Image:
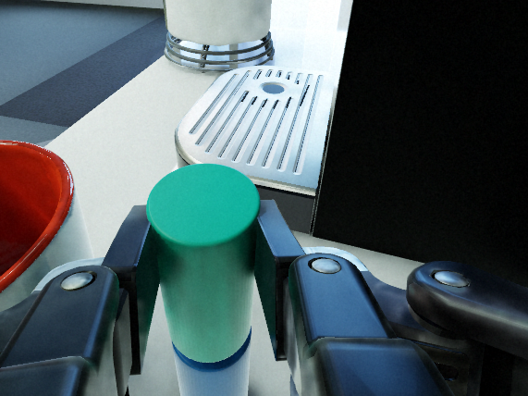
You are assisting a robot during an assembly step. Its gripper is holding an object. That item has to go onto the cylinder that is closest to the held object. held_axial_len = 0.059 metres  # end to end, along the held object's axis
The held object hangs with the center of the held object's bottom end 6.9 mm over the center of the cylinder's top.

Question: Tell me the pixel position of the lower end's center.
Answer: [209, 317]
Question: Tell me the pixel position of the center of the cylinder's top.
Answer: [211, 326]
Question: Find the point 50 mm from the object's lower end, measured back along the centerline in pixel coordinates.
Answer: [204, 221]
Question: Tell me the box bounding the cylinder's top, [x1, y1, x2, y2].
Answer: [170, 289, 251, 371]
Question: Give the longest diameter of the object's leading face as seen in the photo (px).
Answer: 86 px
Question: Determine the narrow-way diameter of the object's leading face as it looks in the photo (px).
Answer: 82 px
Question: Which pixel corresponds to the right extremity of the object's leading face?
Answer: [251, 313]
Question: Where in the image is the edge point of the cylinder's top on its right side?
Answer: [251, 321]
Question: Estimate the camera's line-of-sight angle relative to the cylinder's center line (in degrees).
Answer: 29°
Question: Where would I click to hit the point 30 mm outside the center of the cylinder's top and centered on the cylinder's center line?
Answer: [208, 274]
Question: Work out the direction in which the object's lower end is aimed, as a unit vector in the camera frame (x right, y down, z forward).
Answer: [-0.01, 0.82, 0.57]
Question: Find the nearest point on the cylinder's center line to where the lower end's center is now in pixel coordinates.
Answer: [210, 315]
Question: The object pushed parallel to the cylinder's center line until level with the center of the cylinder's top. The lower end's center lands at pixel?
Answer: [210, 328]
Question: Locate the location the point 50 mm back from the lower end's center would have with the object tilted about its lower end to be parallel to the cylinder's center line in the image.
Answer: [203, 215]
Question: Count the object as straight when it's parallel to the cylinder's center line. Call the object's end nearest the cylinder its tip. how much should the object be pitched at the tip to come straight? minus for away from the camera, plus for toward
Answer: +2°
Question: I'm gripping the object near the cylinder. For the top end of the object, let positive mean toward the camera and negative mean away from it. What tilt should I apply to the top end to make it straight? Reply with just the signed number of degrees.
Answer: -2
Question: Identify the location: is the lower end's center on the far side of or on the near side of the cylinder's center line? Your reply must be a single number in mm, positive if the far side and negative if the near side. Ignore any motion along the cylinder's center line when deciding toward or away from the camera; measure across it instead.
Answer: -1
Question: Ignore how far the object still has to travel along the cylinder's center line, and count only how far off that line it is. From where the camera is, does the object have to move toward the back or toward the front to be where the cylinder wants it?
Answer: back
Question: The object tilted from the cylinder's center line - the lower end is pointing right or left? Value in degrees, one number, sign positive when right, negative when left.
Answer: 0
